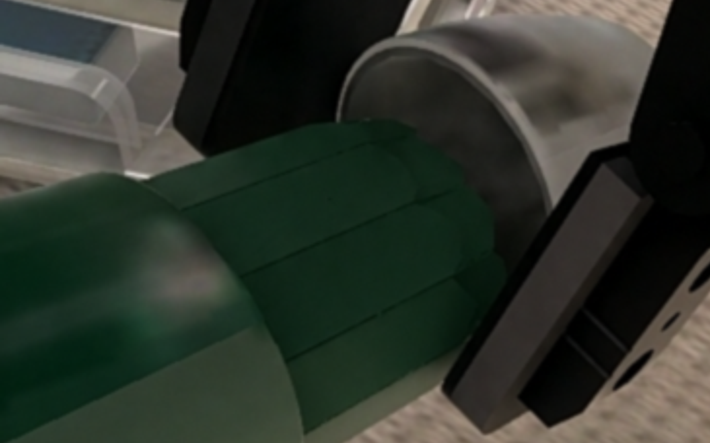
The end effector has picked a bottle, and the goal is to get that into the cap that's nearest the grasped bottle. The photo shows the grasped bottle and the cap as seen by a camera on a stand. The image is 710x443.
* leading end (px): [418, 237]
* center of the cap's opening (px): [443, 198]
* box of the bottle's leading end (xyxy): [333, 115, 509, 348]
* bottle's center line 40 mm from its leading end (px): [95, 387]
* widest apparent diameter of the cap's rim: 290 px
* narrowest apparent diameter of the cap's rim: 175 px
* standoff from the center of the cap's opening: 3.5 mm
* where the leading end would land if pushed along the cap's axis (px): [439, 227]
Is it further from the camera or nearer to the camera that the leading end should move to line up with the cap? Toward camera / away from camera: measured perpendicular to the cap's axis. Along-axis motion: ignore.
nearer
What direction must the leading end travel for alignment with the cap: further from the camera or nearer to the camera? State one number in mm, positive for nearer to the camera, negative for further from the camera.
+3.3
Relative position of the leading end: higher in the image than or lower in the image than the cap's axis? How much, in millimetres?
lower, 3.0 mm
